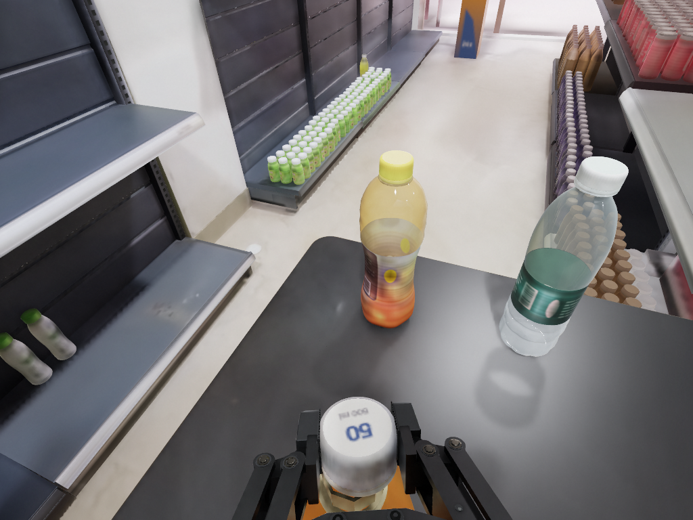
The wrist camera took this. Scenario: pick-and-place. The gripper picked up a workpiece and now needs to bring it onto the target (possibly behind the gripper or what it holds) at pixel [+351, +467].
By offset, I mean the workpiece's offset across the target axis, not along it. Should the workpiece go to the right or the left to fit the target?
It should go to the left.
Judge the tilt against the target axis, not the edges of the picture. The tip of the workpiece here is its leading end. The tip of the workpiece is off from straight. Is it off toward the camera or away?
toward
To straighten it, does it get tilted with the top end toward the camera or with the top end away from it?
Top toward
